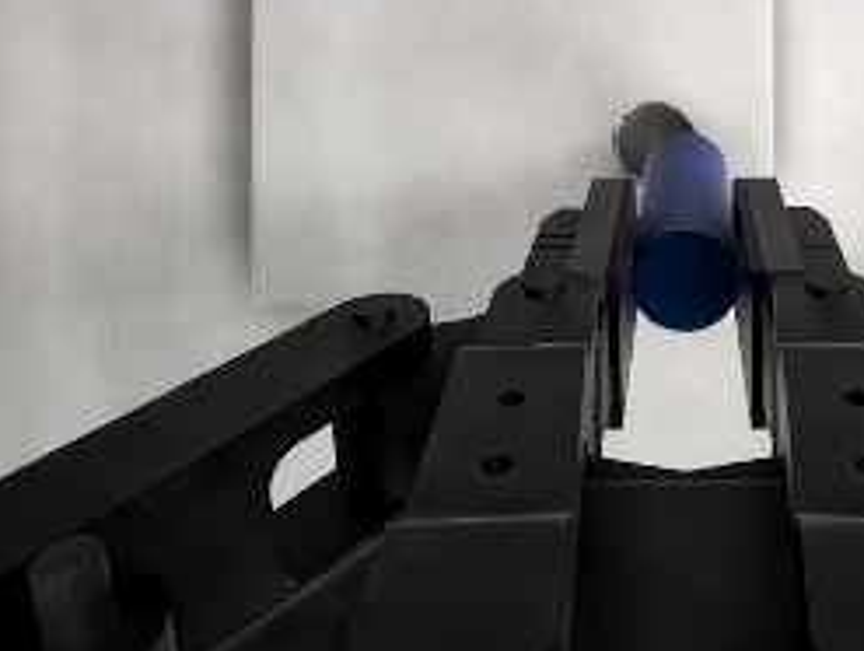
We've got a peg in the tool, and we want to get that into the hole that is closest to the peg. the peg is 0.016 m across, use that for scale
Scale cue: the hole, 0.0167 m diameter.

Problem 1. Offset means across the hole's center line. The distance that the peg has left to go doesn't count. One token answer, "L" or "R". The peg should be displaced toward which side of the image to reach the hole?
L

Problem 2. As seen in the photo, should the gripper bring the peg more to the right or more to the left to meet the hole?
It should bring it more to the left.

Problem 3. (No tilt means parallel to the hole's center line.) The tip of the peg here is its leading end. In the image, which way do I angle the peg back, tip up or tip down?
Tip down

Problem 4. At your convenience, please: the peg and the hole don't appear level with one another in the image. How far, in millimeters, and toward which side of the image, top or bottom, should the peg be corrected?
Toward the top, 4.9 mm

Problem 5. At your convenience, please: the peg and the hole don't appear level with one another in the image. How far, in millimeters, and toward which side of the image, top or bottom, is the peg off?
Toward the bottom, 4.9 mm

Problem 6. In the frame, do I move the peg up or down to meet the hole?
up
